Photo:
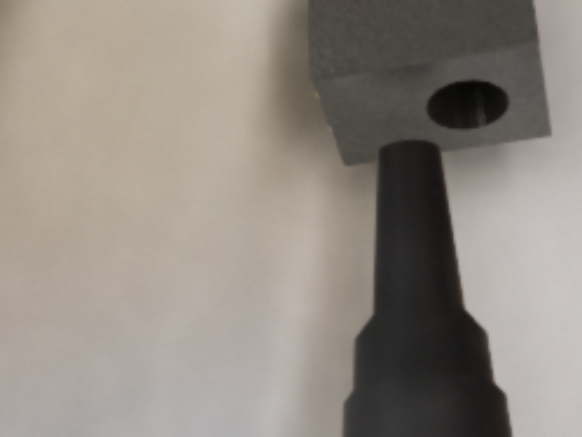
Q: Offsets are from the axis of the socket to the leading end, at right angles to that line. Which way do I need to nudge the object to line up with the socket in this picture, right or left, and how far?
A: Right, 10.0 mm
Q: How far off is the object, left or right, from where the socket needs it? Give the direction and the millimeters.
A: 10.0 mm left
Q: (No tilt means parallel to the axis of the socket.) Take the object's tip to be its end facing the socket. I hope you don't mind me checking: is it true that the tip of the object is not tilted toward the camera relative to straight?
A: No
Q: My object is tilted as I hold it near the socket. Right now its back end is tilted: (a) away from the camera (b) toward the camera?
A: a
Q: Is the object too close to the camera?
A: Yes.
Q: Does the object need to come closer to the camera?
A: No.
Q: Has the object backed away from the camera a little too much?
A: No
